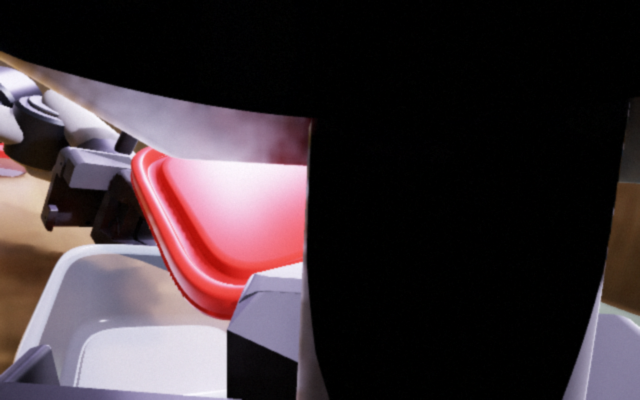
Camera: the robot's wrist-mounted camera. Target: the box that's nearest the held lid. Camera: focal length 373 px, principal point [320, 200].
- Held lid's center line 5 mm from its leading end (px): [264, 187]
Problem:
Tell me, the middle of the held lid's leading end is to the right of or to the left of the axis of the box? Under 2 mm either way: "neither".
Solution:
Right
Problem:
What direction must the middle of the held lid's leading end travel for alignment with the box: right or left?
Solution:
Left
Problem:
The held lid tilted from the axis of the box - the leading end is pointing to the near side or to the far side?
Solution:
Far side
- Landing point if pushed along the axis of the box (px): [245, 285]
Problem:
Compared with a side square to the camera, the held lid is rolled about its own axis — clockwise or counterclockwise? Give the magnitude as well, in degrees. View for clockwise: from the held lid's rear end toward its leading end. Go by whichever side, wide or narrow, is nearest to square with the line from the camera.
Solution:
Counterclockwise, 25 deg
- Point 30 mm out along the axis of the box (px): [197, 238]
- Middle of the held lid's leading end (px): [264, 195]
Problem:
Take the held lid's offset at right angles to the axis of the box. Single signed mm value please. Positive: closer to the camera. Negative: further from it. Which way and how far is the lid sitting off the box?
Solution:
-22.9
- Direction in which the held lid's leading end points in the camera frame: [-0.06, 0.85, 0.52]
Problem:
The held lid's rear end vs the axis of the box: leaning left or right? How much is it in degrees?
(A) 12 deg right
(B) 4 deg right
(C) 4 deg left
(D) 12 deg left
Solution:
D
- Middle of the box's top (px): [186, 296]
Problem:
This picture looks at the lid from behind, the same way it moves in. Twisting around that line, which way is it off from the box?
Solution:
Counterclockwise.
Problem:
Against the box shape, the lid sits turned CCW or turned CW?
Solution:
CCW
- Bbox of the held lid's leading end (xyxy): [120, 131, 448, 346]
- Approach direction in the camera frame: [-0.22, 0.97, 0.13]
